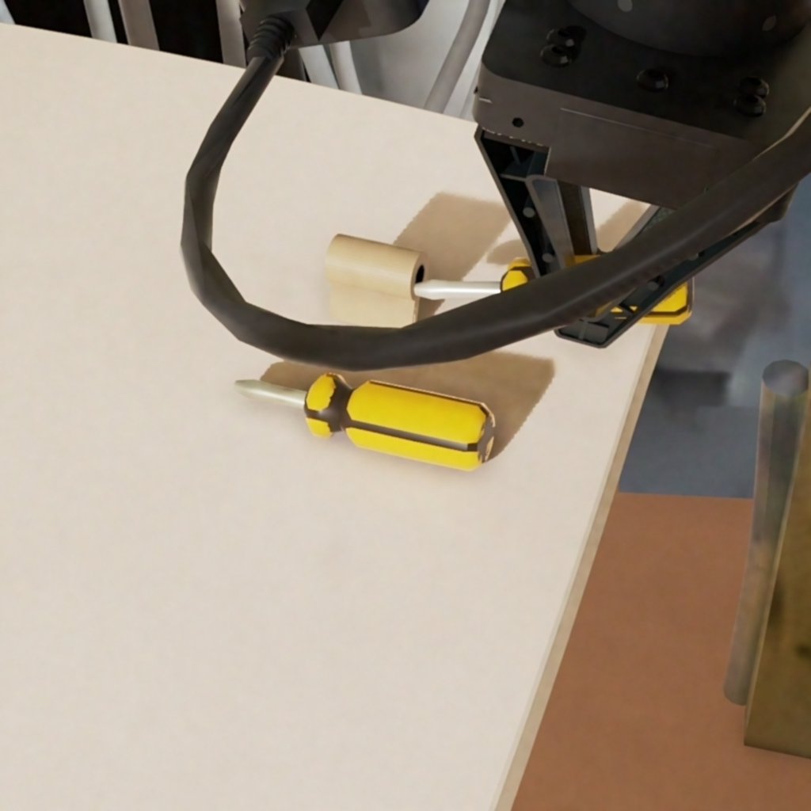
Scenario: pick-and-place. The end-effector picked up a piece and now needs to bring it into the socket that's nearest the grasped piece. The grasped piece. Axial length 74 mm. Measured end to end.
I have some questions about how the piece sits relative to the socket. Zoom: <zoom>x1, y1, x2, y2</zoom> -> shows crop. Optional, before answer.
<zoom>380, 220, 550, 390</zoom>
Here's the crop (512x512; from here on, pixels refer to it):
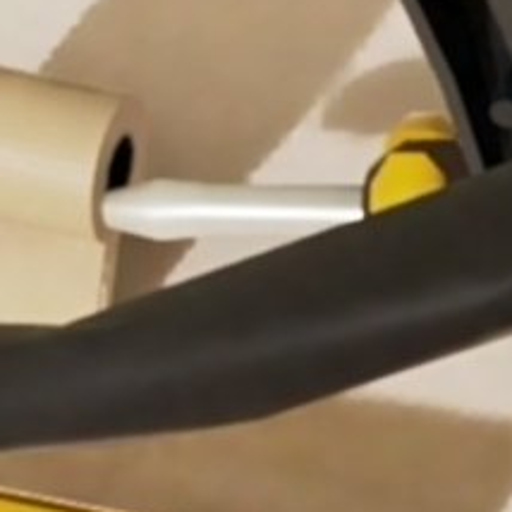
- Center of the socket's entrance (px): [119, 170]
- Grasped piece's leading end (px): [109, 209]
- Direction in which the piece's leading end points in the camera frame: [-0.94, -0.03, 0.35]
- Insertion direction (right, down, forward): [-0.92, -0.23, 0.31]
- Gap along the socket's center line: 1.2 mm
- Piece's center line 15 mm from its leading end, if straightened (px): [265, 243]
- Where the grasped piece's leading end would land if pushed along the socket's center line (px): [96, 206]
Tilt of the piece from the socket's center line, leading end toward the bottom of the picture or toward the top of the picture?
Down
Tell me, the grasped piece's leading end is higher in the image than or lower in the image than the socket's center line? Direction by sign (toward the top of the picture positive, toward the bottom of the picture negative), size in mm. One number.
-3.6
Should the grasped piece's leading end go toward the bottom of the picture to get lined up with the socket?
No
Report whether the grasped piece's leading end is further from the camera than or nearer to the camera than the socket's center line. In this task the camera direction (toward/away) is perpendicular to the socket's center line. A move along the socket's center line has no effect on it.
Nearer
